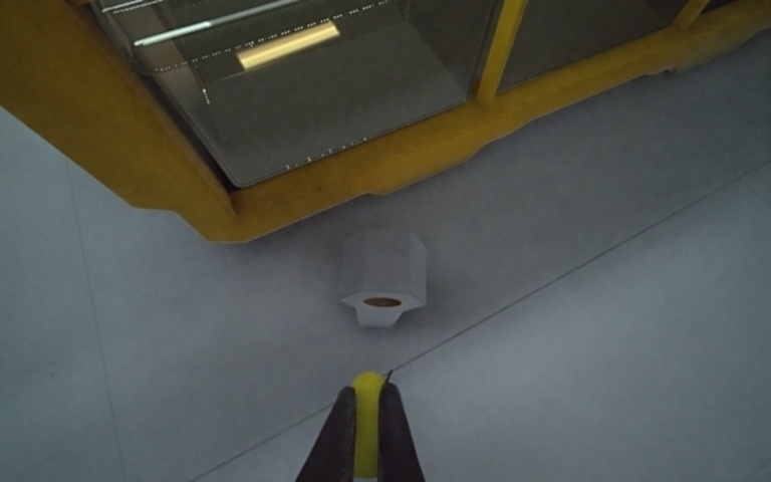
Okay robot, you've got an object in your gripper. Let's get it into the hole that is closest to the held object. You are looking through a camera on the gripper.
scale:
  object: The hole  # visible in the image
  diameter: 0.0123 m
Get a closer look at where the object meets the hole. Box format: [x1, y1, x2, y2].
[240, 212, 510, 482]
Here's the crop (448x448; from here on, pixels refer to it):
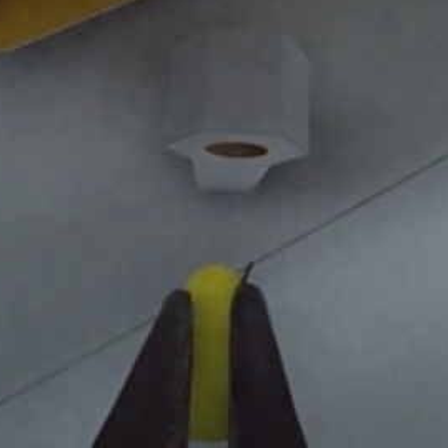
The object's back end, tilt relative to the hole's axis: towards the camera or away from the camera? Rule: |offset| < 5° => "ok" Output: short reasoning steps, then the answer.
If it were straight, the object would be seen about 86° from end-on
It's seen about 93° from end-on
Its back end leans 93 - 86 = 7° away from the camera, so its leading end points towards the camera
Answer: away
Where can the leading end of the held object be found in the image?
(216, 264)
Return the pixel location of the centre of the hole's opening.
(236, 150)
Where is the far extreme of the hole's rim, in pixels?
(236, 158)
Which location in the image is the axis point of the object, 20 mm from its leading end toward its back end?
(210, 396)
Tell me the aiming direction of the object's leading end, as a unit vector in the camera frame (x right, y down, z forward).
[0.04, -0.95, 0.30]
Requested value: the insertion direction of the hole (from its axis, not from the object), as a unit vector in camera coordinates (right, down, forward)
[0.04, -0.91, 0.41]
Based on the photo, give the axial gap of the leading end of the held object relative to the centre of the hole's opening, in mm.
20.9 mm
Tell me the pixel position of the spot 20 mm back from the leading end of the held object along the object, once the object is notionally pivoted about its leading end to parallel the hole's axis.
(209, 399)
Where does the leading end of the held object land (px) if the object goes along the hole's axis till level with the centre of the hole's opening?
(223, 146)
